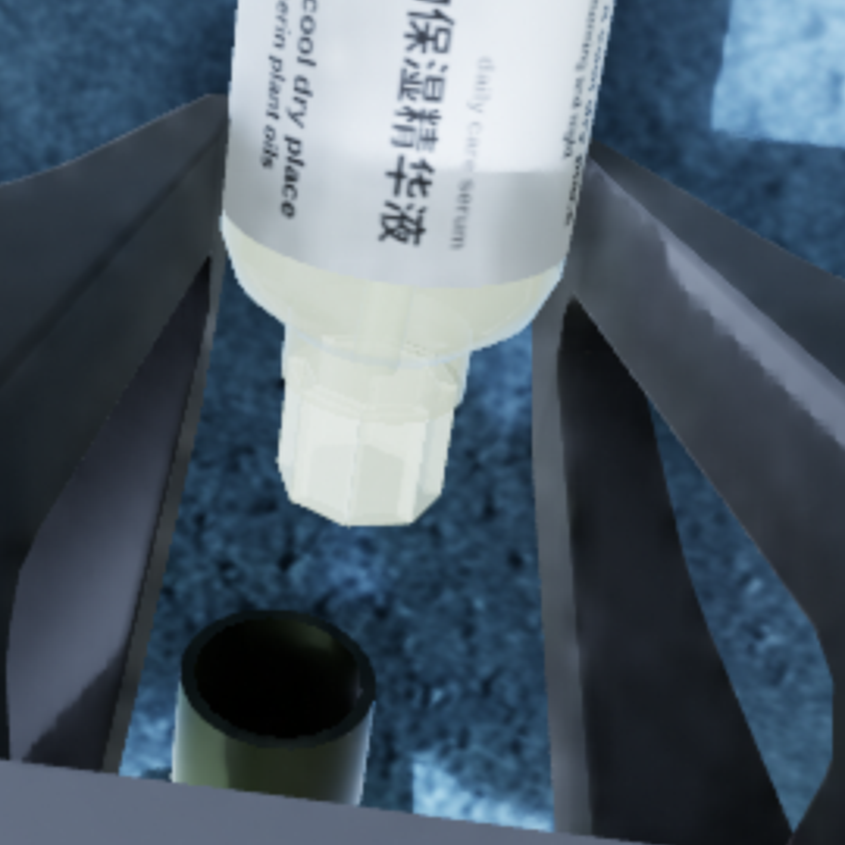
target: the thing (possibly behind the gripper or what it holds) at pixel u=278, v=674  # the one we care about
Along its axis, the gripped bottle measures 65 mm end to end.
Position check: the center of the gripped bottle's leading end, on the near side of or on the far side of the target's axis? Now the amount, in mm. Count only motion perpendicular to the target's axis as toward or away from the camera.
near side, 2.0 mm

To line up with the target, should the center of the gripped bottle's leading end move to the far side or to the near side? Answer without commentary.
far side
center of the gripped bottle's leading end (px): (358, 478)
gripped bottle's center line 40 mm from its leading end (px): (420, 18)
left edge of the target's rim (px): (194, 662)
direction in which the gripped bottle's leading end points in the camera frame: [-0.10, 0.95, 0.31]
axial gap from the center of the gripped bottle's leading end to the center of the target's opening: 22.8 mm
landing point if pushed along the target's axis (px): (330, 697)
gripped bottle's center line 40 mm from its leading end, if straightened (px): (416, 18)
